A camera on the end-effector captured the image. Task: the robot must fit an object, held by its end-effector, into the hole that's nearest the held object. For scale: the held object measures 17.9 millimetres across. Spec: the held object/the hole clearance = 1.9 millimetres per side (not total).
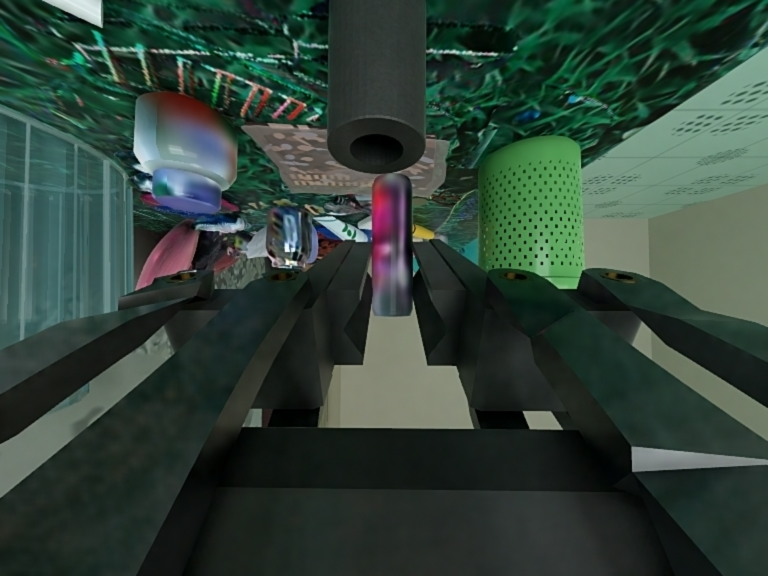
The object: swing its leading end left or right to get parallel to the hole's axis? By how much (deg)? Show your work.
Leading end at (392, 181)
50 mm back along its center line: (392, 294)
If it were straight, that would be at (391, 294)
The difference has a component of 0.8 px right
At about 2.29 px/mm, that's 0.8 / 2.29 = 0.3 mm
Its rear end leans asin(0.3 / 50) = 0° that way
=> 0°
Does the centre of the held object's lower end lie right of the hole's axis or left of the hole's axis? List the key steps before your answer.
Leading end at (392, 181), hole at (376, 151)
Gap along the axis ≈ 8.3 mm
Pushed straight in, it lands at (392, 163)
Its miss has a component of 15.5 px right
Scale that way ≈ 2.35 px/mm
Offset = 15.5 / 2.35 = 6.6 mm
=> Right
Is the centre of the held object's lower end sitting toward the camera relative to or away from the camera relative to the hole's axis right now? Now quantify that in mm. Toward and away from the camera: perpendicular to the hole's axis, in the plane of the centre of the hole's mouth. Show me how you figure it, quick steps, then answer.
Leading end at (392, 181), hole at (376, 151)
Gap along the axis ≈ 8.3 mm
Pushed straight in, it lands at (392, 163)
Its miss has a component of 12.1 px away from the camera
Scale that way ≈ 1.28 px/mm
Offset = 12.1 / 1.28 = 9.5 mm
=> Away, 9.5 mm
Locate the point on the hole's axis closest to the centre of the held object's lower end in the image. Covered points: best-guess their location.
(376, 171)
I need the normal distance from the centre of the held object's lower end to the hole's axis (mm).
11.5 mm
